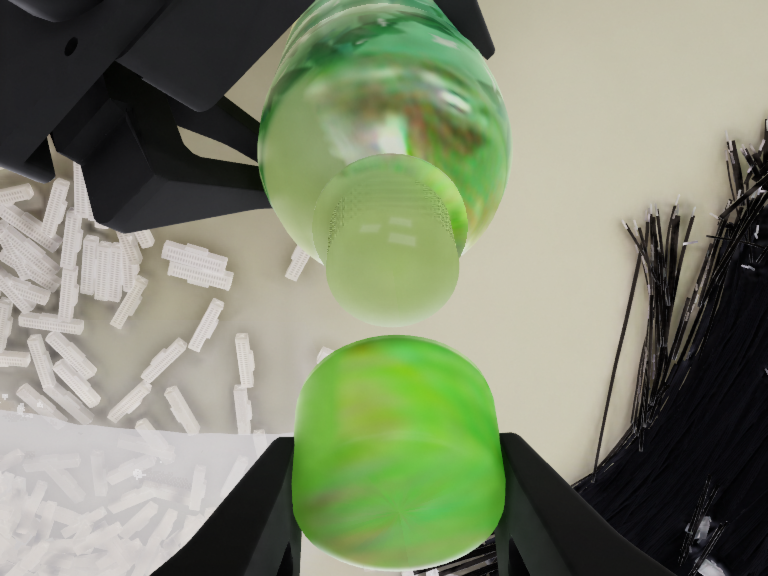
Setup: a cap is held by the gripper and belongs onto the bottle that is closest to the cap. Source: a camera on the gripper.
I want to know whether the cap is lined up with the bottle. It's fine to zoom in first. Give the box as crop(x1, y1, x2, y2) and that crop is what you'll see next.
crop(180, 146, 610, 576)
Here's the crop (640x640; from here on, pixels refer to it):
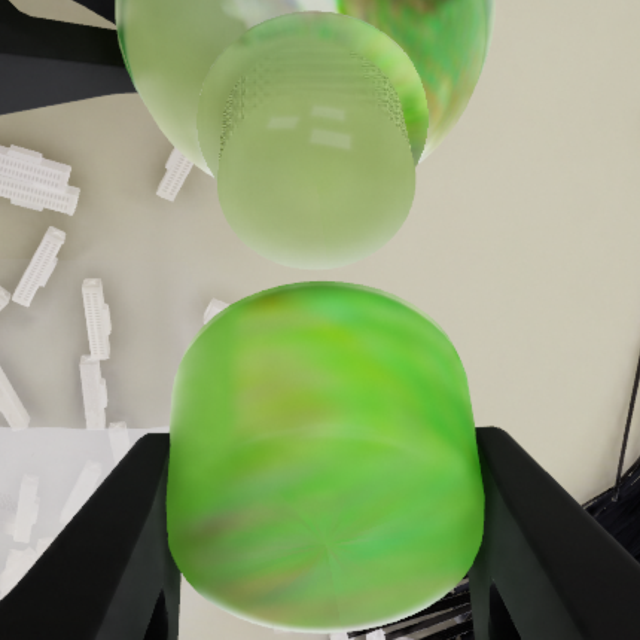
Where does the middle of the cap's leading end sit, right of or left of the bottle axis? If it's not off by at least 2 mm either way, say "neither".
neither
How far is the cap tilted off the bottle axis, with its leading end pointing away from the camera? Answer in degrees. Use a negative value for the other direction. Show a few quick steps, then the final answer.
If it were straight, the cap would be seen about 38° from end-on
It's seen about 45° from end-on
Its rear end leans 45 - 38 = 7° away from the camera, so its leading end points towards the camera
Answer: -7
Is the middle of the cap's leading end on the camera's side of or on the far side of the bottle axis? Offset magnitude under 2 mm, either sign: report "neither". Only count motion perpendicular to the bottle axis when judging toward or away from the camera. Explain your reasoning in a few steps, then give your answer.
Leading end at (319,391), bottle at (316,185)
Gap along the axis ≈ 29.7 mm
Pushed straight on, it lands at (314,242)
Its miss has a component of 56.7 px away from the camera
Scale that way ≈ 7.06 px/mm
Offset = 56.7 / 7.06 = 8.0 mm
Answer: Far side
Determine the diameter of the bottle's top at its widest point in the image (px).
199 px
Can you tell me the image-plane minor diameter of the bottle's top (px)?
174 px
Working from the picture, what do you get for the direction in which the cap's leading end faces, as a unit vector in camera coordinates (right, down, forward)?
[-0.02, -0.59, 0.80]
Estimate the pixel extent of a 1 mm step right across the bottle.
8.2
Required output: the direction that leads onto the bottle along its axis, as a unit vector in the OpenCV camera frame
[-0.01, -0.49, 0.87]
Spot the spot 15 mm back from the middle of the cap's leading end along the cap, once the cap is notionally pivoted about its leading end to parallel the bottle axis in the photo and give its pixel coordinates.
(323,492)
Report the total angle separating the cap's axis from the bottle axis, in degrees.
7°
